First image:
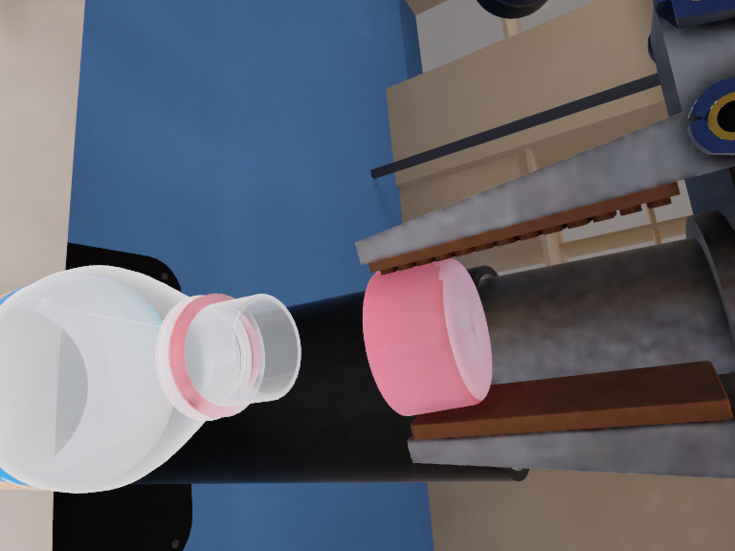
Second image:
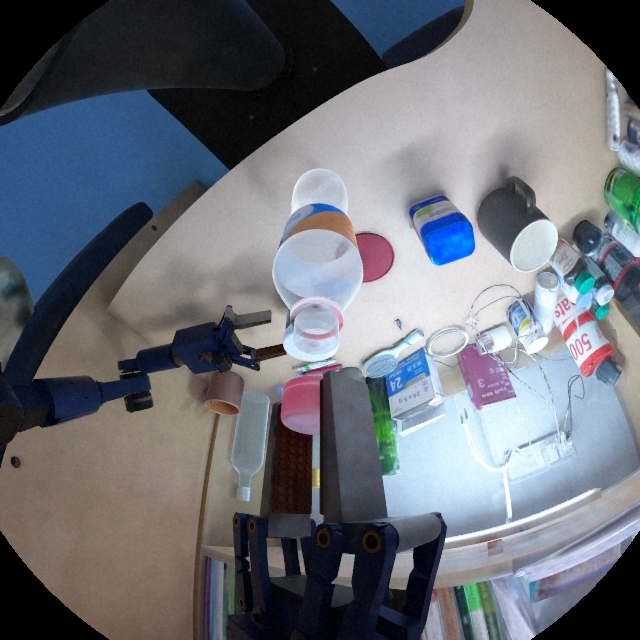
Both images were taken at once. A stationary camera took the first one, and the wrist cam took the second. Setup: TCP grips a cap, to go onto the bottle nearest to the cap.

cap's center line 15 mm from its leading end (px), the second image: (314, 421)
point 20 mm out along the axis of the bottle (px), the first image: (337, 334)
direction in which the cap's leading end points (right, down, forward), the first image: [-0.88, 0.22, 0.42]
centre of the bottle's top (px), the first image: (268, 346)
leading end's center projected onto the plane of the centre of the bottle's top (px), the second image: (317, 337)
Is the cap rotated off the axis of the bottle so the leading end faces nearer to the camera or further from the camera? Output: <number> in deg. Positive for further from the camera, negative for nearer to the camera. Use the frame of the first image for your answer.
-2
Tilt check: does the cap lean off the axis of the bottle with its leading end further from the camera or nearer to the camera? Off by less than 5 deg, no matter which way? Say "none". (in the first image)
none
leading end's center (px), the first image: (396, 341)
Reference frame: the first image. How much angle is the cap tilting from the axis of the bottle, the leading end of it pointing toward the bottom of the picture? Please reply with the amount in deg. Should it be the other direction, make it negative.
1
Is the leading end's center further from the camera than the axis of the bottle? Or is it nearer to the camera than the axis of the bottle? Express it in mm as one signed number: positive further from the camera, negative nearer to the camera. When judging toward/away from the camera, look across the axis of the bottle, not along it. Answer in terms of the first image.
3
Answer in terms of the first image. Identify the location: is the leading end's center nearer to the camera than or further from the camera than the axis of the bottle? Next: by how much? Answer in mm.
further, 3 mm
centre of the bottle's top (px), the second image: (316, 342)
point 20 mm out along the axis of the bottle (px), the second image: (315, 373)
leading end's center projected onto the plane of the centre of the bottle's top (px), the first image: (277, 359)
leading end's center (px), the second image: (316, 392)
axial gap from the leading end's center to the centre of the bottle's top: 33 mm
